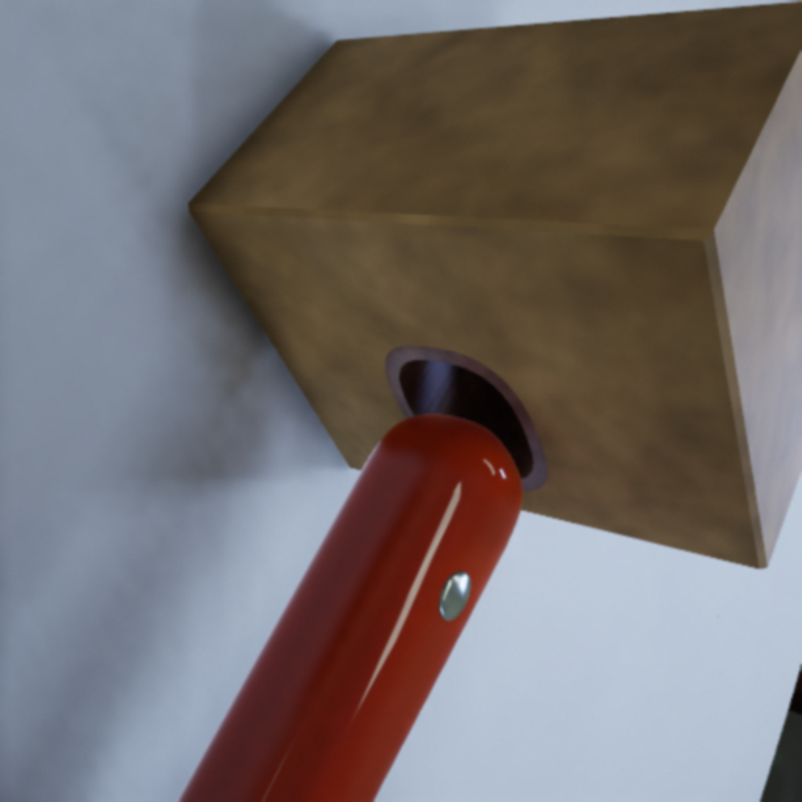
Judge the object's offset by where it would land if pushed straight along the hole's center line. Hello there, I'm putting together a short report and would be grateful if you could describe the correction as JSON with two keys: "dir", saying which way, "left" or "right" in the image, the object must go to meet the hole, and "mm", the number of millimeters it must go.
{"dir": "left", "mm": 2}
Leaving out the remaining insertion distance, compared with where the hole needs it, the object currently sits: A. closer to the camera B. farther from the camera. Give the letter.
A
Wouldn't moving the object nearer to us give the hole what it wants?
No
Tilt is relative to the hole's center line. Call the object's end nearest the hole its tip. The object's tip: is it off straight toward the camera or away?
Toward, by 10°.
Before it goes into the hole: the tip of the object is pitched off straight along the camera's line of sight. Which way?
Toward the lens
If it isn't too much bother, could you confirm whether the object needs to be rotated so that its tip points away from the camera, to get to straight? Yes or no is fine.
Yes
